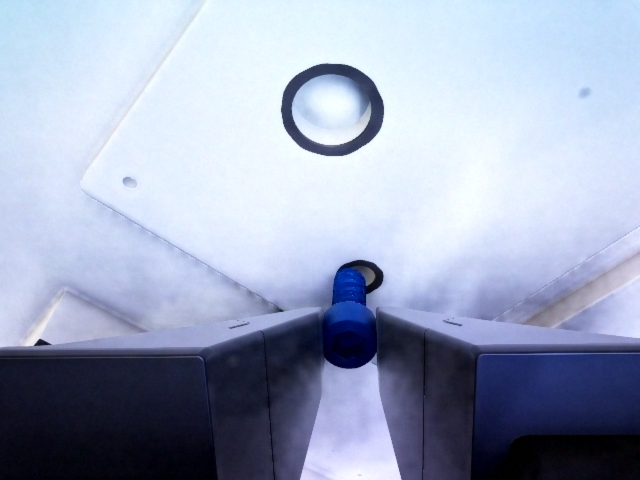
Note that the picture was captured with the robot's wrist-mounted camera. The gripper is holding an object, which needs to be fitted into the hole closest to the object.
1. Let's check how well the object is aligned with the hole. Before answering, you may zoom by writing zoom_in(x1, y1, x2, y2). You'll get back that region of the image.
zoom_in(280, 260, 450, 430)
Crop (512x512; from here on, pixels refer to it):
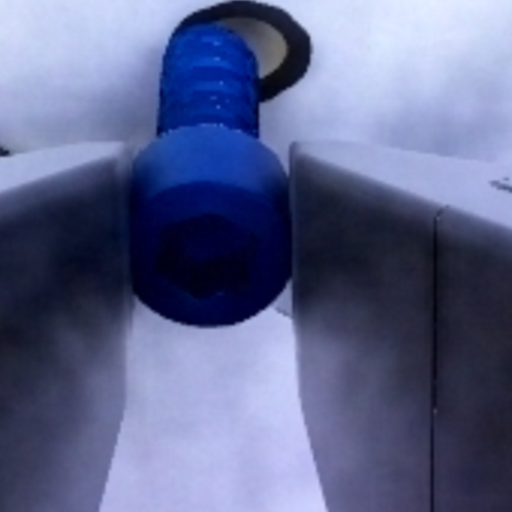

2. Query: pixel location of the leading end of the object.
(209, 65)

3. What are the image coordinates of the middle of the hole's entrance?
(238, 54)

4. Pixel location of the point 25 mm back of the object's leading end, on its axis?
(211, 223)

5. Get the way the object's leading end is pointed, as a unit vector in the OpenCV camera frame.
[0.04, -0.40, 0.92]

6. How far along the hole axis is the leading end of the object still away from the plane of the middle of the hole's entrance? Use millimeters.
4 mm

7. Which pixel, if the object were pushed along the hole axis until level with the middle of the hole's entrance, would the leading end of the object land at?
(209, 35)

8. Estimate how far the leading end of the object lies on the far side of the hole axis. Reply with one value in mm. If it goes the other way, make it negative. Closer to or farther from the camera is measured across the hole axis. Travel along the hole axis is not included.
-2

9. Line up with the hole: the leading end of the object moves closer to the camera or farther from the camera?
Farther

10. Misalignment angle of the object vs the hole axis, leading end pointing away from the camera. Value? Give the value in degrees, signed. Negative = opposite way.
+16.3

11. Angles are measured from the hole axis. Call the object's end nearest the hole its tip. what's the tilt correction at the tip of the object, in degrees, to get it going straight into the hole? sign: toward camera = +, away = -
+16.3°
